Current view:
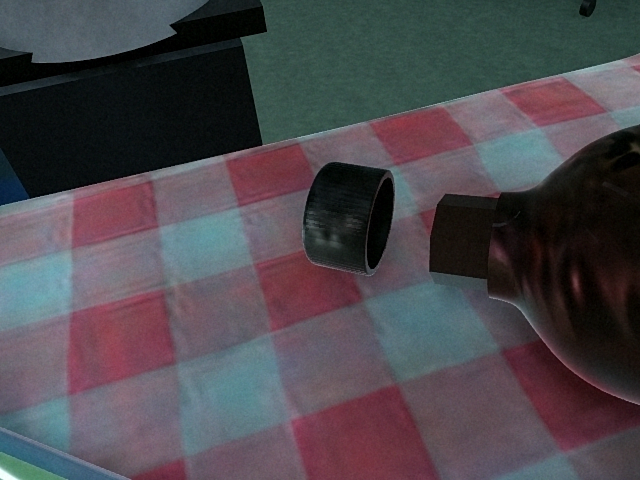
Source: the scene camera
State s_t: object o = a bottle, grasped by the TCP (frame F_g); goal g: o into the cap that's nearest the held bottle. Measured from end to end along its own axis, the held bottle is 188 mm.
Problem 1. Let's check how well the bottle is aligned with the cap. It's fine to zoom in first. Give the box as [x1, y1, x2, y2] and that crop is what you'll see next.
[300, 70, 640, 410]
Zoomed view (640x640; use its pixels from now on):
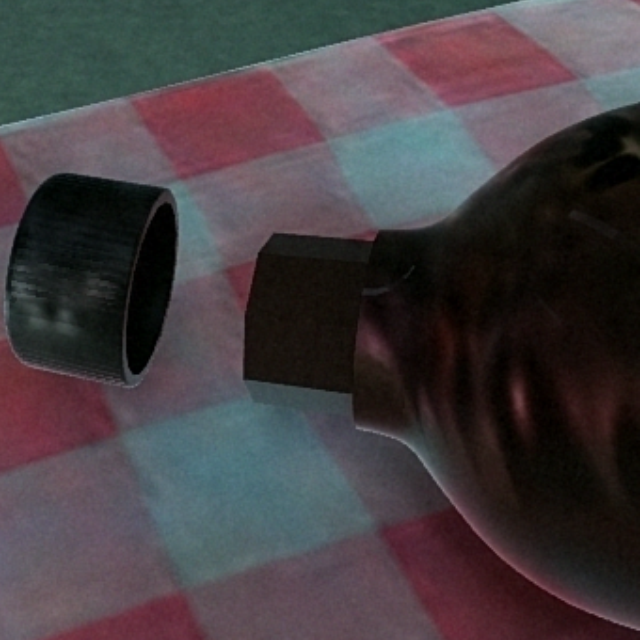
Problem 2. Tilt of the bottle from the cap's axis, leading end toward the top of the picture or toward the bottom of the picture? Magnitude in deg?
4° down
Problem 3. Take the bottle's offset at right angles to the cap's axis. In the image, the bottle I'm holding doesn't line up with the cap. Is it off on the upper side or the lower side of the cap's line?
lower
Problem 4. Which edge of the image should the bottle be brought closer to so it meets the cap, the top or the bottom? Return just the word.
top
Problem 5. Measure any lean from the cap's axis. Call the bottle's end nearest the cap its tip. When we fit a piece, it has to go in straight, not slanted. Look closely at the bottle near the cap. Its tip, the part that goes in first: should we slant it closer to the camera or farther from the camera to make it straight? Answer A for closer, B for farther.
A
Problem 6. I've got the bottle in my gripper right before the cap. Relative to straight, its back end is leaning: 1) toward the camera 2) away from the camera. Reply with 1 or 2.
1
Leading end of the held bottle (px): (263, 317)
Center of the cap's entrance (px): (152, 289)
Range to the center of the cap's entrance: 15.7 cm
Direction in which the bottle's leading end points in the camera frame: [-0.91, -0.11, 0.40]
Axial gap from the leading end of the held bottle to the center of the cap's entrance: 15.8 mm
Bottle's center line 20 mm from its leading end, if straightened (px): (414, 345)
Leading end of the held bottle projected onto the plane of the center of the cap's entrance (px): (152, 297)
